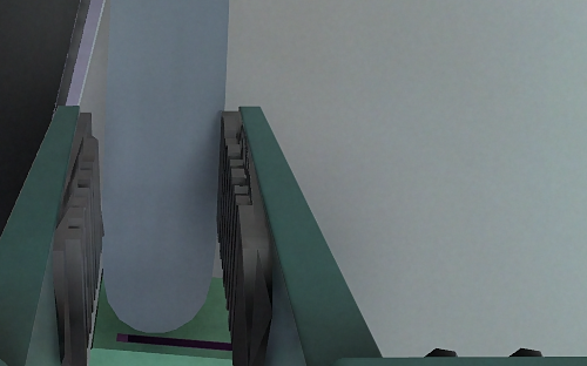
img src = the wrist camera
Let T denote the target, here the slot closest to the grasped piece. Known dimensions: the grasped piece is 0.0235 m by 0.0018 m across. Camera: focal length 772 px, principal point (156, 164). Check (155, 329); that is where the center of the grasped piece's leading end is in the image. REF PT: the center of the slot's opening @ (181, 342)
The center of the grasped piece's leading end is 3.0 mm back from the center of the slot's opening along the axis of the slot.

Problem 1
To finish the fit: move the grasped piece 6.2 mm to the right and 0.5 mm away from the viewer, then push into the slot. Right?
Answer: Not yet. Tilt the grasped piece's tail end 3° to the right and 9° away from the viewer, pivoting on its leading end. Roll it 3° clockwise, as seen from its tail end. Then make that move, and slide it straight in.
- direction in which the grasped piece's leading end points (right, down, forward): [-0.03, 0.85, 0.53]
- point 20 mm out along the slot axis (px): (191, 266)
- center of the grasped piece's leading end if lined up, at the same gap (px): (182, 331)
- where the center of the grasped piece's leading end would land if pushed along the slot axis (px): (153, 340)
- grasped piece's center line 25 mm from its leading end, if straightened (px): (166, 231)
